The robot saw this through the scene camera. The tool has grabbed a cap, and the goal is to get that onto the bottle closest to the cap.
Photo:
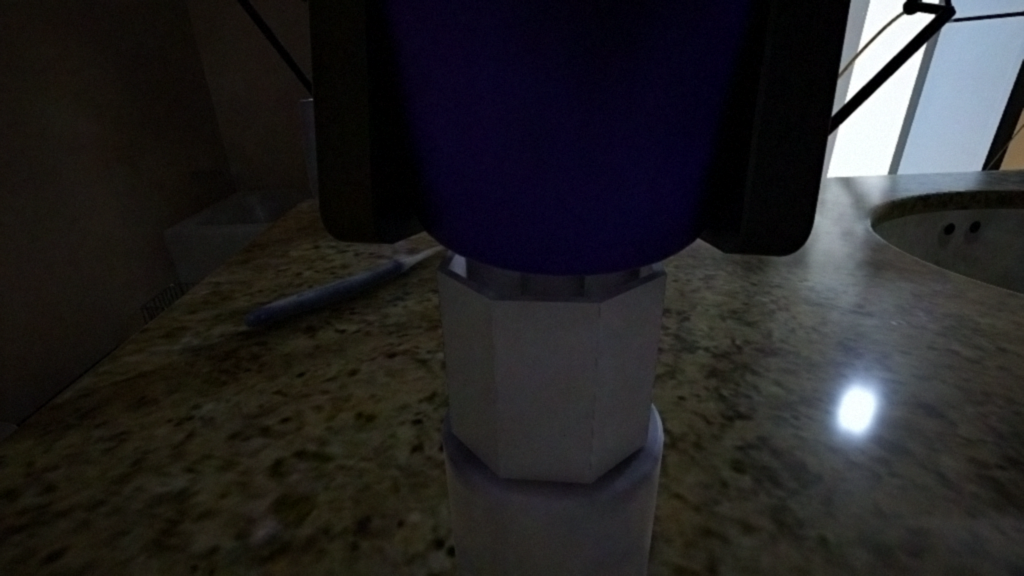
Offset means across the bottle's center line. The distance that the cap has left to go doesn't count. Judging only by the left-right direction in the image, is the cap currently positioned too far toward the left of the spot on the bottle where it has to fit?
No
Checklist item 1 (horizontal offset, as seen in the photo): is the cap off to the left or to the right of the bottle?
Right
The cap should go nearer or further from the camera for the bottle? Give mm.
Further, 2 mm.
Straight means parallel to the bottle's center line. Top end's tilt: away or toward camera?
toward
